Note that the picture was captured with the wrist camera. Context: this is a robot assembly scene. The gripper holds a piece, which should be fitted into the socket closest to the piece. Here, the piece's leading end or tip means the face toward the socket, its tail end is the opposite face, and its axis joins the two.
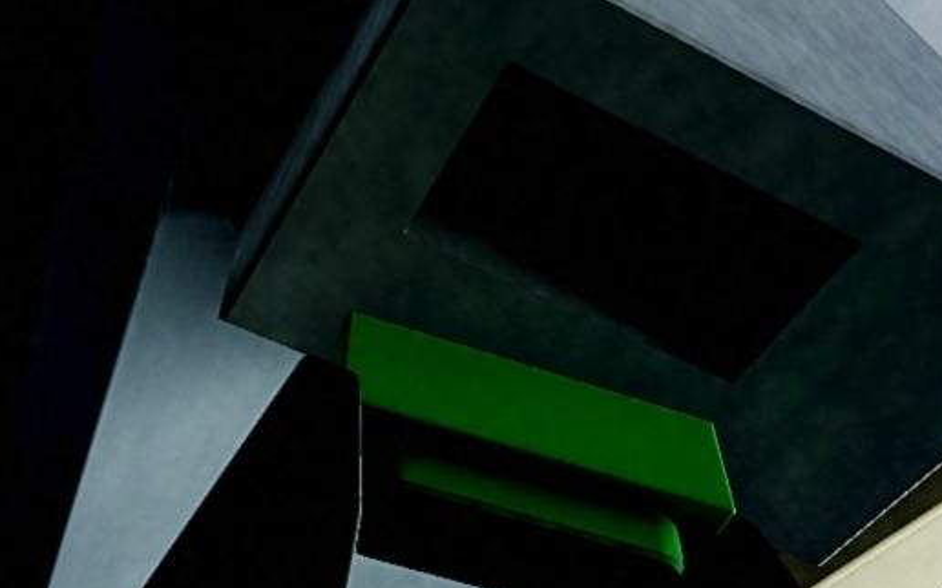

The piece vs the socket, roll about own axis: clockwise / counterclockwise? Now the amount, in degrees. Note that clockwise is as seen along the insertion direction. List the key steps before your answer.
Across its leading end, its midline runs from (320, 367) to (678, 474)
Matched to the socket, that would run from (330, 350) to (665, 488)
So it's rolled about 8° counterclockwise
So: counterclockwise, 8°
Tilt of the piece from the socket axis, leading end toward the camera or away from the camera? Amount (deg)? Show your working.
If it were straight, the piece would be seen about 45° from end-on
It's seen about 47° from end-on
Its tail end leans 47 - 45 = 2° away from the camera, so its leading end points toward the camera
So: toward, 2°
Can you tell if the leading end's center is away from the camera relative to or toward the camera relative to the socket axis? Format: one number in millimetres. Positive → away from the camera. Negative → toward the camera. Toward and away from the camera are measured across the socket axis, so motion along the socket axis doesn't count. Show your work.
Leading end at (504, 422), socket at (631, 237)
Gap along the axis ≈ 13.5 mm
Pushed straight in, it lands at (500, 308)
Its miss has a component of 55.7 px away from the camera
Scale that way ≈ 9.54 px/mm
Offset = 55.7 / 9.54 = 5.8 mm
So: 5.8
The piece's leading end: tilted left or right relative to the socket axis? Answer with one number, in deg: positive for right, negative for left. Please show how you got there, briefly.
Leading end at (504, 422)
10 mm back along its center line: (507, 528)
If it were straight, that would be at (509, 526)
The difference has a component of 2.3 px left
At about 14.52 px/mm, that's 2.3 / 14.52 = 0.2 mm
Its tail end leans asin(0.2 / 10) = 1° that way, so its leading end points right
So: 1
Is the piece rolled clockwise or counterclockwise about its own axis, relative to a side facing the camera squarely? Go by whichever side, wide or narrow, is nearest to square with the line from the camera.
clockwise
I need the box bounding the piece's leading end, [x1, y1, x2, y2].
[295, 307, 720, 522]
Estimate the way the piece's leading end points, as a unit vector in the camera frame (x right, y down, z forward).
[0.05, -0.63, 0.78]
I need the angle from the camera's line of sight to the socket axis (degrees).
37°
